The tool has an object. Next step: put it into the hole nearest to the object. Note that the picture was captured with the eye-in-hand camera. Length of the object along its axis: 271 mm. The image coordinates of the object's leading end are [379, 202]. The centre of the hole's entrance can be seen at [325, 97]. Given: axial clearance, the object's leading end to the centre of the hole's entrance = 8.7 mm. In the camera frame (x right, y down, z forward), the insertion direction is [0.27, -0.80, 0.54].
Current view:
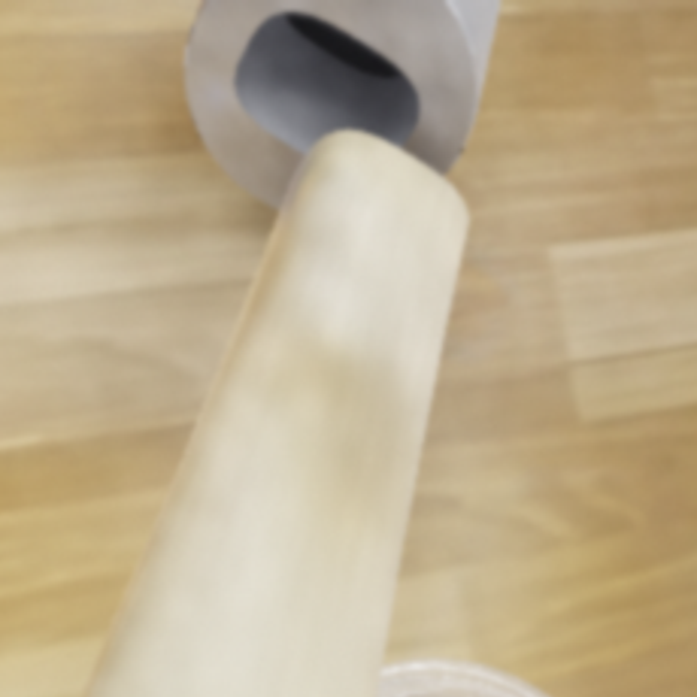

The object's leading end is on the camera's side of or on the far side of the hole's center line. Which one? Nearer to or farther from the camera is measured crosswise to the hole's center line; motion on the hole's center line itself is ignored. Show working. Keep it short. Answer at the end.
Leading end at [379, 202], hole at [325, 97]
Gap along the axis ≈ 8.7 mm
Pushed straight in, it lands at [388, 168]
Its miss has a component of 48.6 px away from the camera
Scale that way ≈ 5.9 px/mm
Offset = 48.6 / 5.9 = 8.2 mm
=> far side
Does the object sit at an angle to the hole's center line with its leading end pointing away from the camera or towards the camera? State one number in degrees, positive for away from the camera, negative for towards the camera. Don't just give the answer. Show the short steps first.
Leading end at [379, 202]
50 mm back along its center line: [314, 420]
If it were straight, that would be at [310, 442]
The difference has a component of 20.3 px towards the camera
At about 5.32 px/mm, that's 20.3 / 5.32 = 3.8 mm
Its back end leans asin(3.8 / 50) = 4° that way, so its leading end points away from the camera
=> 4
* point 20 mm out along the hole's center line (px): [296, 175]
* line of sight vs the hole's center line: 32°
